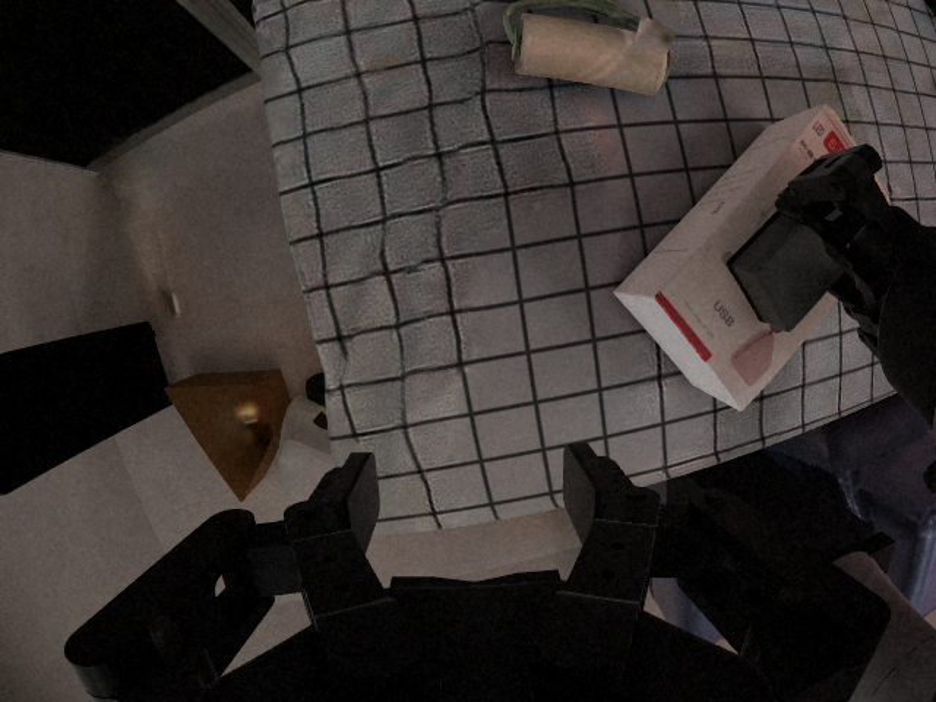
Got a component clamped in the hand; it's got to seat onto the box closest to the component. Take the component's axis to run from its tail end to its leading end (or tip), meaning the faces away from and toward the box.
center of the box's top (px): x=798, y=247

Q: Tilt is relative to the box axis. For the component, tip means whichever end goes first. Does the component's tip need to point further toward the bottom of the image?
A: Yes

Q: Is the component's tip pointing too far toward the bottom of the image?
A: No

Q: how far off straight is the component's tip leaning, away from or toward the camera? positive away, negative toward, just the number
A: -2°

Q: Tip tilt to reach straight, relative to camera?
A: 2° away from the camera.
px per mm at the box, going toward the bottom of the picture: 1.6
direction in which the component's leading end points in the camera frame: [-0.06, -0.29, 0.96]
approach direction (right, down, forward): [-0.01, -0.16, 0.99]

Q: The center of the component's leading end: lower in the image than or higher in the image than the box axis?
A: higher
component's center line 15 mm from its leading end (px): x=812, y=239
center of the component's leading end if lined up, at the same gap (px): x=806, y=246

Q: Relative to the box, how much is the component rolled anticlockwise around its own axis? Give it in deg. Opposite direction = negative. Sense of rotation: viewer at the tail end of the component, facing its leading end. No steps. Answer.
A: -2
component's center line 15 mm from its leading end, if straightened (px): x=812, y=236
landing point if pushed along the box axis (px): x=790, y=237
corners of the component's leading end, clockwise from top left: x=826, y=156, x=855, y=216, x=759, y=322, x=724, y=262

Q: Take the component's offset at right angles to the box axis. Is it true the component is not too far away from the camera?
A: Yes

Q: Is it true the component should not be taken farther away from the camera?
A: No
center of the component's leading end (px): x=797, y=236
